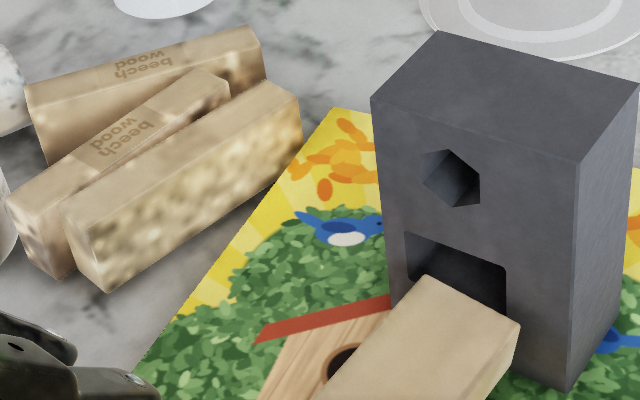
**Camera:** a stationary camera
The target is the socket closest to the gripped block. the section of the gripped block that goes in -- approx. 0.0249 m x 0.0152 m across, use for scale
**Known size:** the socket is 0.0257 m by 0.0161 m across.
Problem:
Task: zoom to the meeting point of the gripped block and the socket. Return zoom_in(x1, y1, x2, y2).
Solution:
zoom_in(370, 130, 640, 400)
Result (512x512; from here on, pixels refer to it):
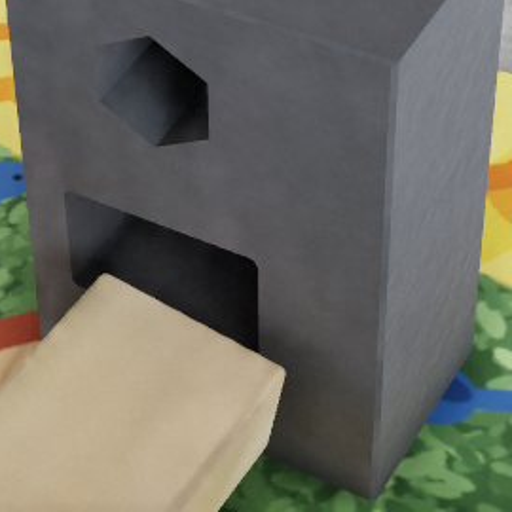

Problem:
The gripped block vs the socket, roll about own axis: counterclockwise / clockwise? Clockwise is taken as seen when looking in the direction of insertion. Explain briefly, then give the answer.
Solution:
Across its leading end, its midline runs from [98, 308] to [279, 406]
Matched to the socket, that would run from [97, 319] to [280, 395]
So it's rolled about 9° clockwise
Answer: clockwise

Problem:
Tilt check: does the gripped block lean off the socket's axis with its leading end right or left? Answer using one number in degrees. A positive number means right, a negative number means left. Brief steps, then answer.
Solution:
Leading end at [186, 356]
20 mm back along its center line: [98, 468]
If it were straight, that would be at [100, 472]
The difference has a component of 3.7 px left
At about 9.0 px/mm, that's 3.7 / 9.0 = 0.4 mm
Its rear end leans asin(0.4 / 20) = 1° that way, so its leading end points right
Answer: 1

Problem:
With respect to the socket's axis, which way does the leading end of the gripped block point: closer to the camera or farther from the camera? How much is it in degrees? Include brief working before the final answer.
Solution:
Leading end at [186, 356]
20 mm back along its center line: [98, 468]
If it were straight, that would be at [100, 472]
The difference has a component of 1.4 px closer to the camera
At about 4.65 px/mm, that's 1.4 / 4.65 = 0.3 mm
Its rear end leans asin(0.3 / 20) = 1° that way, so its leading end points farther from the camera
Answer: farther, 1 degree

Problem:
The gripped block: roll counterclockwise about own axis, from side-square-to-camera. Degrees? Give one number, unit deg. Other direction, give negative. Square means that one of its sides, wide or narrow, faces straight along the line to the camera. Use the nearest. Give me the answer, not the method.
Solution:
16

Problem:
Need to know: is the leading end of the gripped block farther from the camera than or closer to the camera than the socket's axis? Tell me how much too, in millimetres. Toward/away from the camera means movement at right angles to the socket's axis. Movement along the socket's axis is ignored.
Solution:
farther, 4.3 mm

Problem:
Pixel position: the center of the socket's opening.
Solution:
[160, 272]

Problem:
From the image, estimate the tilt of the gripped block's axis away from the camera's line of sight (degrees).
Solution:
54 degrees

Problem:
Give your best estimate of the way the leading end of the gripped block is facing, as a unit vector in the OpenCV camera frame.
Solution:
[0.58, -0.57, 0.58]

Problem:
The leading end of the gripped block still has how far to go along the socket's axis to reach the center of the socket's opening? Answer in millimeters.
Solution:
4.3 mm

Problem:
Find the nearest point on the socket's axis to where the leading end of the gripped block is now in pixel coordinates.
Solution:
[142, 296]

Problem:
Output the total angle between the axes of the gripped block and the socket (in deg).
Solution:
1 degree
